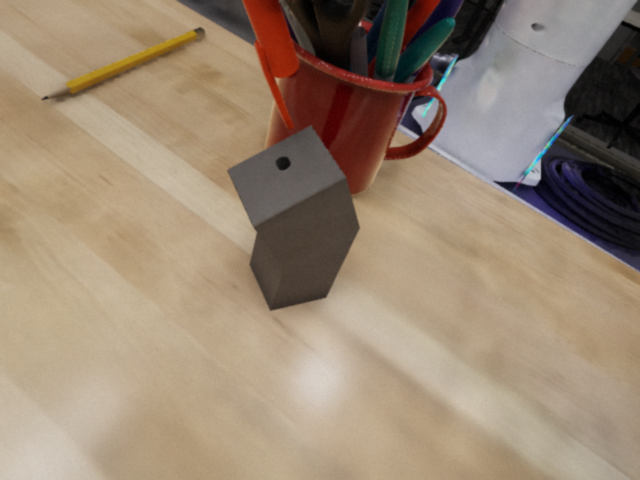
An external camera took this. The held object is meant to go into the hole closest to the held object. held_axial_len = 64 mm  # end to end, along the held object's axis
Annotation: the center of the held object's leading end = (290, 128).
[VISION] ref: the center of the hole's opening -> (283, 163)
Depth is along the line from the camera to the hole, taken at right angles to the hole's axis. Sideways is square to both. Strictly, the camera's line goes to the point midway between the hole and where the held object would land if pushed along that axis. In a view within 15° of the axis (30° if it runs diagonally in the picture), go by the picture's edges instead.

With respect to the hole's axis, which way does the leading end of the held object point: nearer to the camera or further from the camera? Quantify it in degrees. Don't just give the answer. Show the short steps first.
If it were straight, the held object would be seen about 46° from end-on
It's seen about 47° from end-on
Its tail end leans 47 - 46 = 1° further from the camera, so its leading end points nearer to the camera
Answer: 1° nearer

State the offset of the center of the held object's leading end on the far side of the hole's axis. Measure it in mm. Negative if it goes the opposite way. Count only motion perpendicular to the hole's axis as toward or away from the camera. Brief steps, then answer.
Leading end at (290, 128), hole at (283, 163)
Gap along the axis ≈ 6.6 mm
Pushed straight in, it lands at (295, 140)
Its miss has a component of 15.7 px further from the camera
Scale that way ≈ 2.05 px/mm
Offset = 15.7 / 2.05 = 7.7 mm
Answer: +7.7

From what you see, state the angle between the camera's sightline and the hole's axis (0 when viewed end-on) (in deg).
42

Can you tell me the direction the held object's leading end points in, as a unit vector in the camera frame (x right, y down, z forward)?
[0.22, 0.47, 0.86]

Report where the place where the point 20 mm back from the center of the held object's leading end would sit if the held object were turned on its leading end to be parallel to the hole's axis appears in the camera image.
(273, 83)

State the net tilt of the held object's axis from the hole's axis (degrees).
1

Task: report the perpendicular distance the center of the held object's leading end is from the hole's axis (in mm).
10.7
